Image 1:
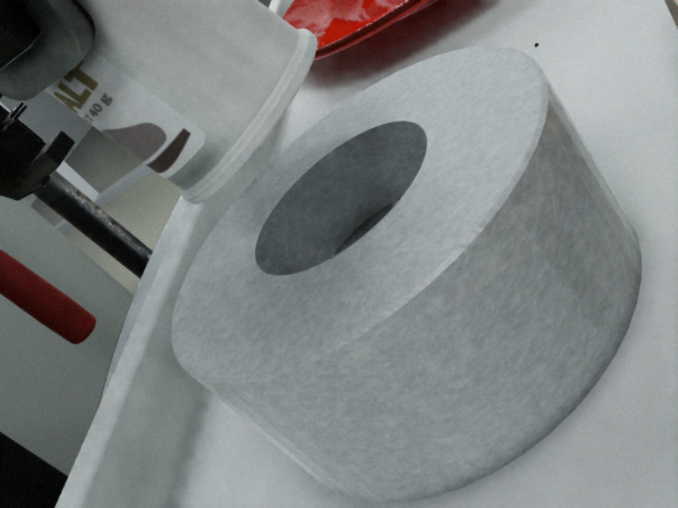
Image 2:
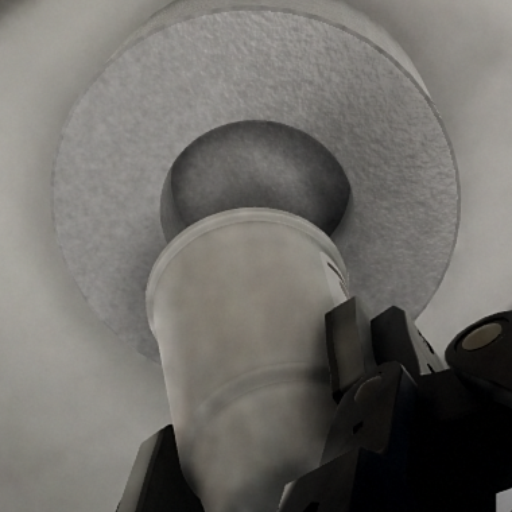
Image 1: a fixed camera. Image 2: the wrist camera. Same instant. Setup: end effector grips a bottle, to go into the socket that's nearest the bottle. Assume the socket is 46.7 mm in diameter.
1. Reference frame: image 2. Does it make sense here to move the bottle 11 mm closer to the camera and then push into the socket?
Not yet. Swing the bottle's back end 10.3° left and 6.3° closer to the camera, pivoting on its leading end. Then make that move, and guide it straight in.
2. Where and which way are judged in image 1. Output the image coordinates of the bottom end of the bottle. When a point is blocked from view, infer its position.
(251, 120)
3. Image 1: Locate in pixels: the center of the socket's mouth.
(336, 194)
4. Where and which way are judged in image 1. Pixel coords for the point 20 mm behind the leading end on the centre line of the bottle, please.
(174, 61)
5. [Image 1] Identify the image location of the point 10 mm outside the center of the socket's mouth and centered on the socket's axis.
(308, 161)
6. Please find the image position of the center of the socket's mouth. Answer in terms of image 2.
(257, 214)
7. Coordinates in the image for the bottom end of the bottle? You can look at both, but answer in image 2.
(248, 295)
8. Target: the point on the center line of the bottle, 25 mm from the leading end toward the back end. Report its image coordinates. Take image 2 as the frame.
(262, 363)
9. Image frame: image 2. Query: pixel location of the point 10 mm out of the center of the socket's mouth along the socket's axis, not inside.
(255, 229)
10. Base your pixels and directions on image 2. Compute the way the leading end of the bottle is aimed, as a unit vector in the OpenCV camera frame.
[-0.20, -0.50, 0.84]
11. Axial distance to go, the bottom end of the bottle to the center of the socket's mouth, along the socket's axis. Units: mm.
22 mm
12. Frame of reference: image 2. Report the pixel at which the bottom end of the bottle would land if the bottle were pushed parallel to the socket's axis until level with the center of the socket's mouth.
(253, 255)
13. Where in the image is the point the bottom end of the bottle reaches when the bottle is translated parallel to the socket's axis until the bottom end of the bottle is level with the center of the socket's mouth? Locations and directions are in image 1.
(313, 190)
